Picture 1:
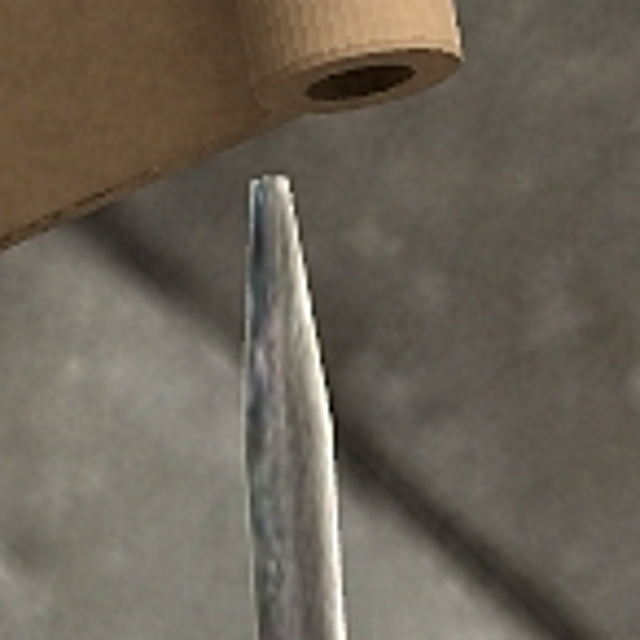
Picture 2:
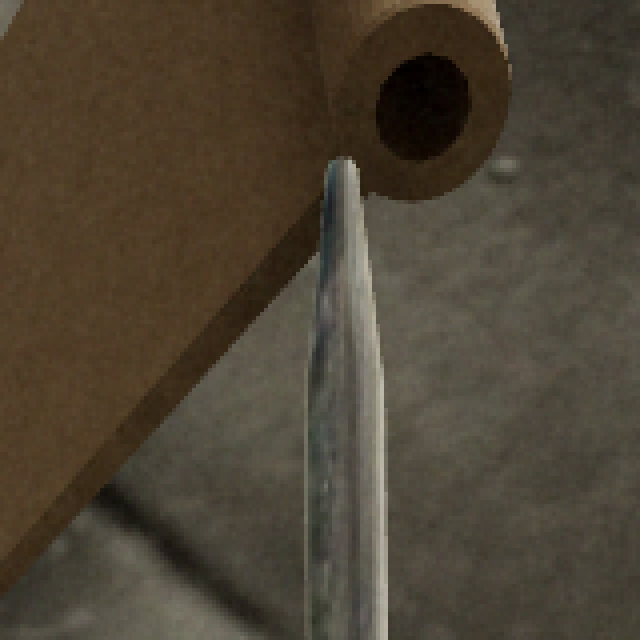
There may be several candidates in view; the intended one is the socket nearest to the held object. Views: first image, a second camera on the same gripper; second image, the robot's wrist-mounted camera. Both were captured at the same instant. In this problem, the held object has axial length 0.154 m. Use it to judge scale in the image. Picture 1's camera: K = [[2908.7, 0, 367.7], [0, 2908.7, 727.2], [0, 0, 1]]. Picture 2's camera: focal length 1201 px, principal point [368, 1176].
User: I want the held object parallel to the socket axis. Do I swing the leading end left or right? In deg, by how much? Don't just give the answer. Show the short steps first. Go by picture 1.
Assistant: Leading end at [269, 179]
20 mm back along its center line: [293, 529]
If it were straight, that would be at [336, 526]
The difference has a component of 45.6 px left
At about 17.53 px/mm, that's 45.6 / 17.53 = 2.6 mm
Its tail end leans asin(2.6 / 20) = 7° that way, so its leading end points right
=> 7° left
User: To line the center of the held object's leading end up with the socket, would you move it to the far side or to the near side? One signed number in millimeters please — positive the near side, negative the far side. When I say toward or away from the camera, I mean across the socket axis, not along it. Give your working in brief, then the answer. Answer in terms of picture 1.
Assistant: Picture 1: leading end at [269, 179], socket at [359, 82]
Picture 2: leading end at [342, 170], socket at [422, 109]
Let g be the gap along the axis, d the offset away from picture 1's camera, and s the offset to the right in picture 1
s ≈ -6.0 mm
In picture 1 it looks 4.2 mm out along the axis: 0.97 g + 0.25 d = 4.2
In picture 2 it looks 1.3 mm out along the axis: 0.58 g + 0.79 d + 0.22 s = 1.3
Solving: g = 4.3 mm, d = 0.2 mm
=> 0.2
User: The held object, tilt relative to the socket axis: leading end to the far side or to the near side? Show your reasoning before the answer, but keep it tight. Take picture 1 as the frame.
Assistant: If it were straight, the held object would be seen about 77° from end-on
It's seen about 92° from end-on
Its tail end leans 92 - 77 = 15° to the far side, so its leading end points to the near side
=> near side
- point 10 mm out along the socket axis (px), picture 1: [393, 255]
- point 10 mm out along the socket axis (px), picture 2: [447, 225]
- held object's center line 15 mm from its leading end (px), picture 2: [344, 402]
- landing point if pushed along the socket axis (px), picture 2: [332, 120]
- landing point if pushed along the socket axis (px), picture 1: [255, 103]
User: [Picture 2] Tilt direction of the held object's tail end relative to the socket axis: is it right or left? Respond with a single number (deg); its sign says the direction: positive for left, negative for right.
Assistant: 11
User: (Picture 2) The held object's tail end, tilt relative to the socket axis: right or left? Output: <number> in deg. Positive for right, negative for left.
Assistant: -11
